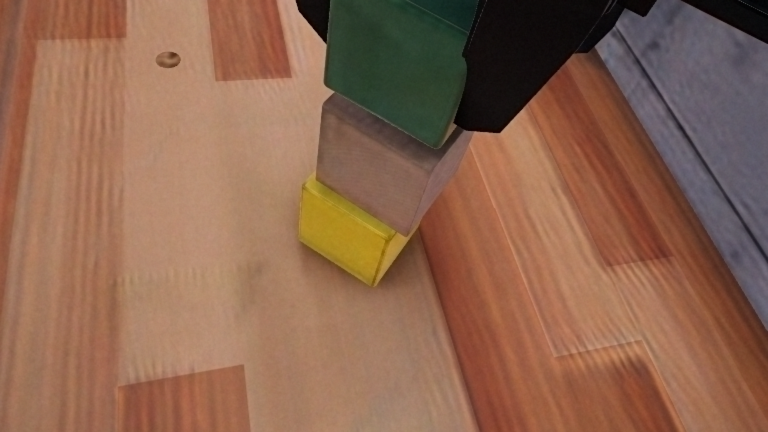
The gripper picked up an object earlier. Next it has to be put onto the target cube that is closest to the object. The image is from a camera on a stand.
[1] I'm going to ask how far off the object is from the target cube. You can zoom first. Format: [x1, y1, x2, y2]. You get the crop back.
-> [260, 0, 590, 330]
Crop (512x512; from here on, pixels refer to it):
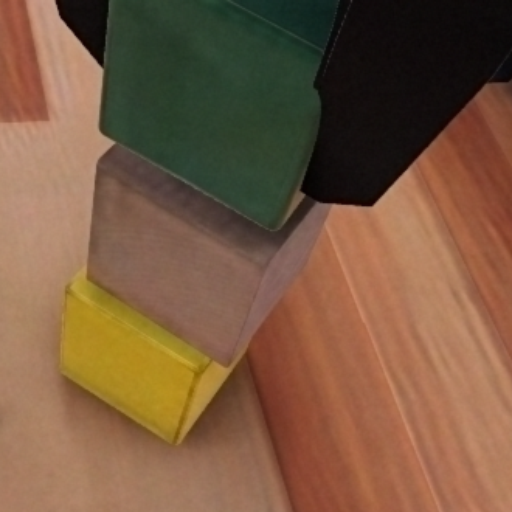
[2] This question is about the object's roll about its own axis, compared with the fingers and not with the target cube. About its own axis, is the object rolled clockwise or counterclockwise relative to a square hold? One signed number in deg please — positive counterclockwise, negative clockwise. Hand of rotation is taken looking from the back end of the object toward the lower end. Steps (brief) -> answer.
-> Across its lower end, its midline runs from (150, 77) to (323, 173)
Square in the fingers, that would run from (152, 76) to (321, 175)
So it's rolled about 2° counterclockwise
Final answer: 2
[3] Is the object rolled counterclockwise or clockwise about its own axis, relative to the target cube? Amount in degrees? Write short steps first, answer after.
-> Across its lower end, its midline runs from (150, 77) to (323, 173)
Matched to the target cube, that would run from (152, 76) to (321, 175)
So it's rolled about 2° counterclockwise
Final answer: counterclockwise, 2°
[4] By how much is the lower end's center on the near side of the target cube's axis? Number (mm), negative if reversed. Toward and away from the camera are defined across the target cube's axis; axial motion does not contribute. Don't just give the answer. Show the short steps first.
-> Lower end at (235, 124), target cube at (231, 155)
Gap along the axis ≈ 8.2 mm
Pushed straight on, it lands at (224, 165)
Its miss has a component of 11.5 px to the near side
Scale that way ≈ 4.74 px/mm
Offset = 11.5 / 4.74 = 2.4 mm
Final answer: 2.4
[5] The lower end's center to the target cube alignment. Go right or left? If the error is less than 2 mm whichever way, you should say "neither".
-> neither
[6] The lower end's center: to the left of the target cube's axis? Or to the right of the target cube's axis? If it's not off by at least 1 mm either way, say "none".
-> none
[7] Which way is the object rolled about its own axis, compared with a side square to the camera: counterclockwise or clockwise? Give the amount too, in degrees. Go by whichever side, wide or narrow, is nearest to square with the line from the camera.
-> clockwise, 19°
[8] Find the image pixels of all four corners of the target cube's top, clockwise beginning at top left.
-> (94, 159), (200, 61), (358, 151), (267, 265)
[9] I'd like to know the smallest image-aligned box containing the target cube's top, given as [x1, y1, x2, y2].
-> [94, 61, 358, 265]
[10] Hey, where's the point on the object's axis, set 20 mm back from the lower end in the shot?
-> (268, 5)
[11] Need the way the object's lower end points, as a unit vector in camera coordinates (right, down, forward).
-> [-0.16, 0.52, 0.84]
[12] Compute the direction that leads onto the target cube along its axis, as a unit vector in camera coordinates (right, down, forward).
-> [-0.15, 0.53, 0.83]
